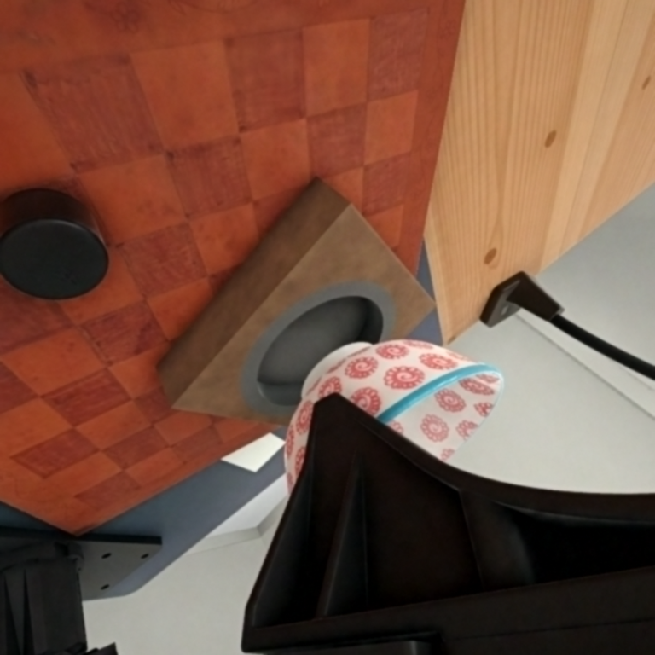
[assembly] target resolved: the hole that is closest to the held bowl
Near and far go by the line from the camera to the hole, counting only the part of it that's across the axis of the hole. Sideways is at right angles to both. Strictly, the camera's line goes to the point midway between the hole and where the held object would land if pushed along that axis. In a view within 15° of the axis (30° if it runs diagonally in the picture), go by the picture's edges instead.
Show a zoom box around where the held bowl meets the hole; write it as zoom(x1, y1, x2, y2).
zoom(210, 210, 420, 420)
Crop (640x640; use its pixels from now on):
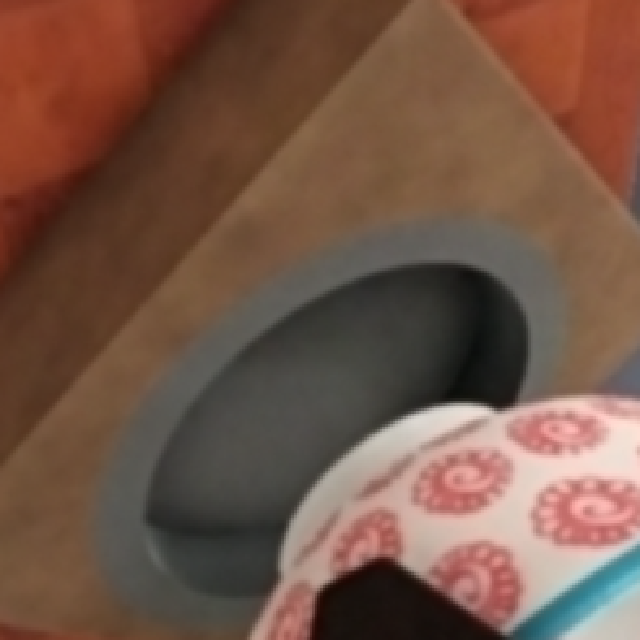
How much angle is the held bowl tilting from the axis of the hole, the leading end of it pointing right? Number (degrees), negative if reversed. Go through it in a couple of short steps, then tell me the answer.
Leading end at [397, 504]
20 mm back along its center line: [458, 585]
If it were straight, that would be at [459, 584]
The difference has a component of 0.9 px left
At about 5.76 px/mm, that's 0.9 / 5.76 = 0.2 mm
Its tail end leans asin(0.2 / 20) = 1° that way, so its leading end points right
Final answer: +1
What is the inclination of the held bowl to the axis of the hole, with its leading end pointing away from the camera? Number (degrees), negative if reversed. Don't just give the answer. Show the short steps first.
If it were straight, the held bowl would be seen about 61° from end-on
It's seen about 61° from end-on
Its tail end leans 61 - 61 = 0°
Final answer: 0
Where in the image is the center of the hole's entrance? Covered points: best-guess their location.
[350, 444]
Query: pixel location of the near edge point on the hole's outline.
[263, 331]
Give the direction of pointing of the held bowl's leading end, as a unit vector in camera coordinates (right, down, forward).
[-0.51, -0.63, 0.59]
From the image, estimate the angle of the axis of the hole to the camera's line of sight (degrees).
57°
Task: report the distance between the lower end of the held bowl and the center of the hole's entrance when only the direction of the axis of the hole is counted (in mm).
15.9 mm
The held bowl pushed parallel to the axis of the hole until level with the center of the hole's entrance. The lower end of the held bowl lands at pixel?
[353, 446]
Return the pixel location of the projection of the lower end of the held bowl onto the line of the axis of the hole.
[394, 502]
